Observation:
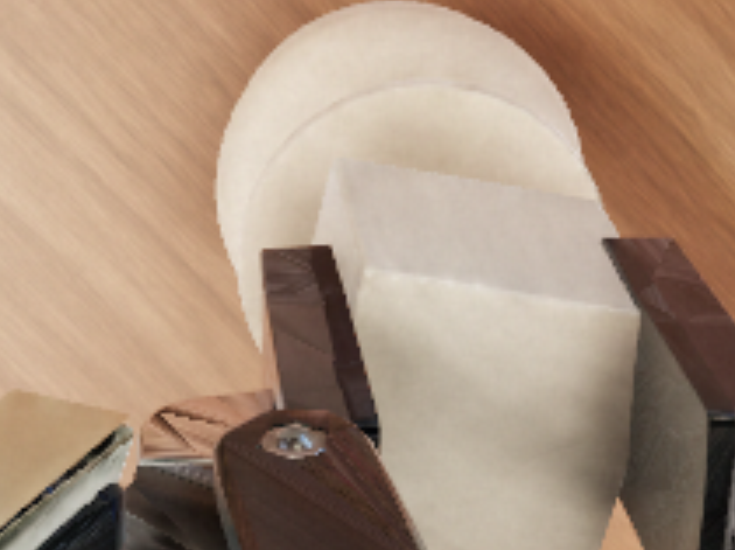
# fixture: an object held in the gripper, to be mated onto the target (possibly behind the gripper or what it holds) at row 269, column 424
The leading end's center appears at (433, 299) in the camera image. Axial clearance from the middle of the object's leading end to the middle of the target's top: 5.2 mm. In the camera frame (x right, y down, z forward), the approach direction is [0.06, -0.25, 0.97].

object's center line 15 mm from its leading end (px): (453, 362)
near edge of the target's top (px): (368, 93)
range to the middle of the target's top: 18.9 cm
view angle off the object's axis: 25 degrees
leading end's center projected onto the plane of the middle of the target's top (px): (428, 286)
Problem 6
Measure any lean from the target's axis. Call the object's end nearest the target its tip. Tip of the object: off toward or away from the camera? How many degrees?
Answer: Toward, 8°
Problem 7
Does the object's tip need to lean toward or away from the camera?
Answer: It needs to lean away from the camera.
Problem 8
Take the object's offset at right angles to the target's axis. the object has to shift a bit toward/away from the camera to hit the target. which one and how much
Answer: toward, 2.0 mm
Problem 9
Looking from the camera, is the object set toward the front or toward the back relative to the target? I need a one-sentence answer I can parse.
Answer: It is set toward the back.
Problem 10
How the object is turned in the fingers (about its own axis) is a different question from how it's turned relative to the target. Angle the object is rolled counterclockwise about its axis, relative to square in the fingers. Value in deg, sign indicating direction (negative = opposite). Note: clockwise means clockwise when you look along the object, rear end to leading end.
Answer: -13
